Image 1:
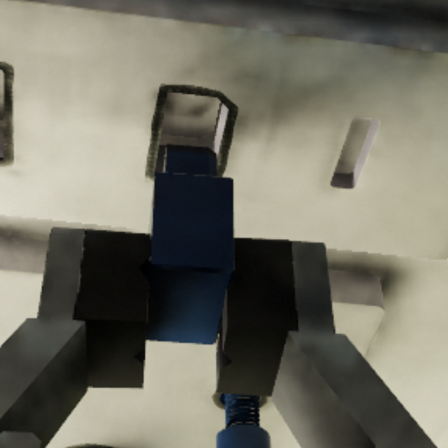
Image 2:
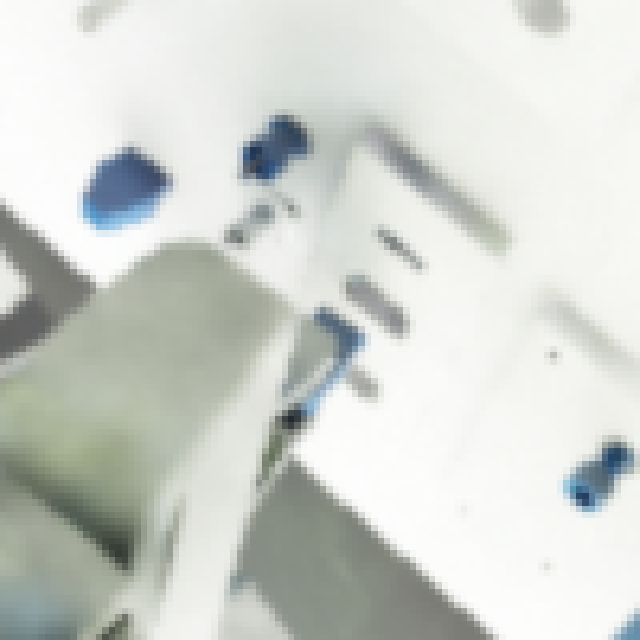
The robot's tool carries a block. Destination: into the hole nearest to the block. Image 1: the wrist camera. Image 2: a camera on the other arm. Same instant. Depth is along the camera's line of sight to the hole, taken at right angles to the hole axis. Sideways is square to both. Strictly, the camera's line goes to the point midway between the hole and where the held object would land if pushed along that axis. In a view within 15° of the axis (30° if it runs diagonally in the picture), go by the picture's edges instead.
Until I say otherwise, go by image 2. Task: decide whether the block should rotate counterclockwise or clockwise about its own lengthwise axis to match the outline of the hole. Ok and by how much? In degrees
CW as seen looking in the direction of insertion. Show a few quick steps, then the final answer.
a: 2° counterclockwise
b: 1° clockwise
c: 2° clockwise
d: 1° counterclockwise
Across its leading end, its midline runs from (319, 311) to (366, 343)
Matched to the hole, that would run from (319, 310) to (366, 344)
So it's rolled about 2° counterclockwise
Final answer: c

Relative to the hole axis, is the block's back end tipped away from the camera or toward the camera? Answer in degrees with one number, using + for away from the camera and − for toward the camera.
-2

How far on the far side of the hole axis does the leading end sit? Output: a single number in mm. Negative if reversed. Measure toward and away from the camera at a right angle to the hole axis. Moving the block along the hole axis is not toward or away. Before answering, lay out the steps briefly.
Image 2: leading end at (342, 327), hole at (377, 306)
Image 1: leading end at (187, 178), hole at (191, 139)
Let g be the gap along the axis, d the offset away from image 2's camera, and s the offset downward in image 2
s ≈ -2.3 mm
In image 2 it looks 11.2 mm out along the axis: 0.85 g + 0.53 d = 11.2
In image 1 it looks -0.5 mm across the axis (right is positive): -0.94 d - 0.35 s = -0.5
Solving: g = 12.3 mm, d = 1.4 mm
Final answer: 1.4
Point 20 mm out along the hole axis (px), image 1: (189, 224)
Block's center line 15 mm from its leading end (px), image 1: (185, 254)
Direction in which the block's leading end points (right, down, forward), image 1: [0.02, -0.78, 0.62]
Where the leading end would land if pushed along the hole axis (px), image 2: (370, 302)
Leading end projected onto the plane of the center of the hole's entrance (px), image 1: (188, 128)
